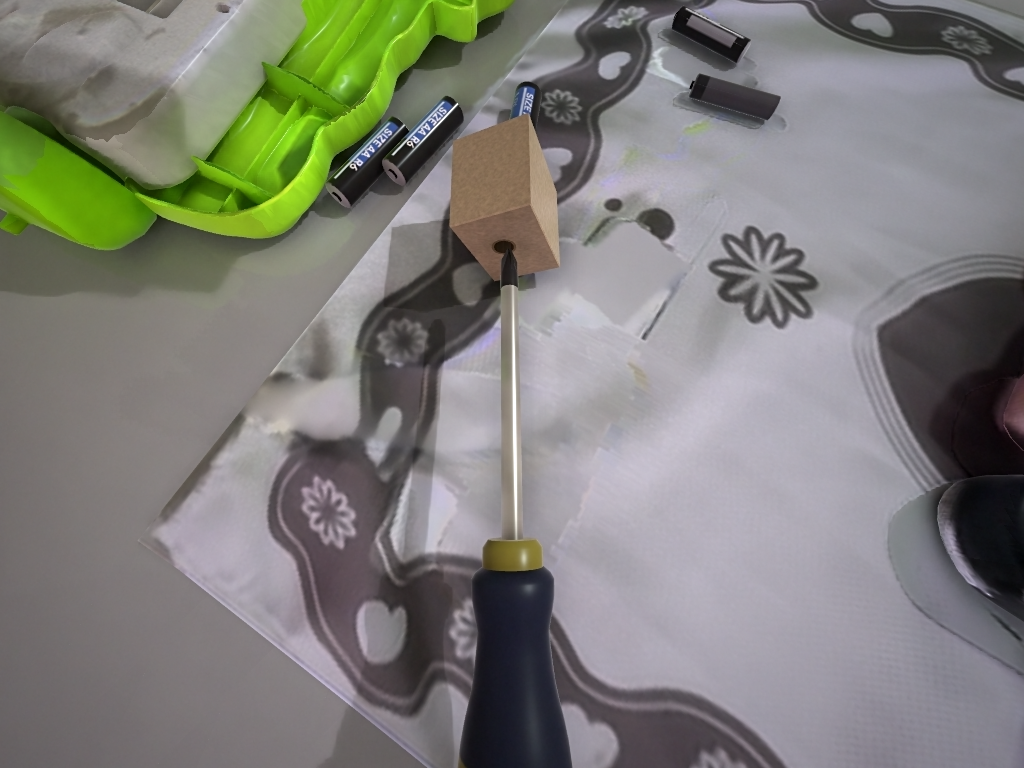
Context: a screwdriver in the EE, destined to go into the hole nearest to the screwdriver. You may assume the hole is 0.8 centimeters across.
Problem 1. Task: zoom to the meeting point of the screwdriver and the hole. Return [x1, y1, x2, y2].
[470, 180, 600, 310]
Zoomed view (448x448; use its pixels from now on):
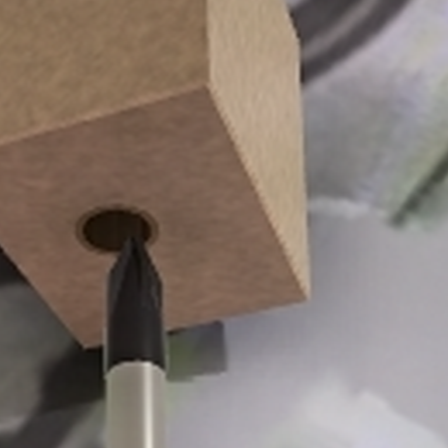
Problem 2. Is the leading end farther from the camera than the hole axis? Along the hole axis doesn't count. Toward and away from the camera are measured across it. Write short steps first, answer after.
Leading end at (134, 240), hole at (116, 231)
Gap along the axis ≈ 7.4 mm
Pushed straight in, it lands at (134, 180)
Its miss has a component of 50.6 px closer to the camera
Scale that way ≈ 5.67 px/mm
Offset = 50.6 / 5.67 = 8.9 mm
=> No
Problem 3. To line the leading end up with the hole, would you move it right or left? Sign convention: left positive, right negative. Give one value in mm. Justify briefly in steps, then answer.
Leading end at (134, 240), hole at (116, 231)
Gap along the axis ≈ 7.4 mm
Pushed straight in, it lands at (134, 180)
Its miss has a component of 17.5 px right
Scale that way ≈ 8.91 px/mm
Offset = 17.5 / 8.91 = 2.0 mm
=> +2.0
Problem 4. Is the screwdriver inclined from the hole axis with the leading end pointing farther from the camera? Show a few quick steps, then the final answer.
Leading end at (134, 240)
10 mm back along its center line: (135, 320)
If it were straight, that would be at (135, 323)
The difference has a component of 2.9 px closer to the camera
At about 5.23 px/mm, that's 2.9 / 5.23 = 0.6 mm
Its tail end leans asin(0.6 / 10) = 3° that way, so its leading end points farther from the camera
=> Yes
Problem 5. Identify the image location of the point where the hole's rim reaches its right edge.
(151, 231)
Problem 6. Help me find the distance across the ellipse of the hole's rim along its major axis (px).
68 px
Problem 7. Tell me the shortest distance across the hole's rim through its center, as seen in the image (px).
42 px
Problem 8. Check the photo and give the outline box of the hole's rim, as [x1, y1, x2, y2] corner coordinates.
[82, 209, 150, 251]
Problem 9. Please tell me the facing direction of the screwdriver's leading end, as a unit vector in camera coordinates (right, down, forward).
[-0.01, -0.95, 0.31]
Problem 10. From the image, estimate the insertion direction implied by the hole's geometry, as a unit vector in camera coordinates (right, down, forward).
[-0.01, -0.97, 0.26]
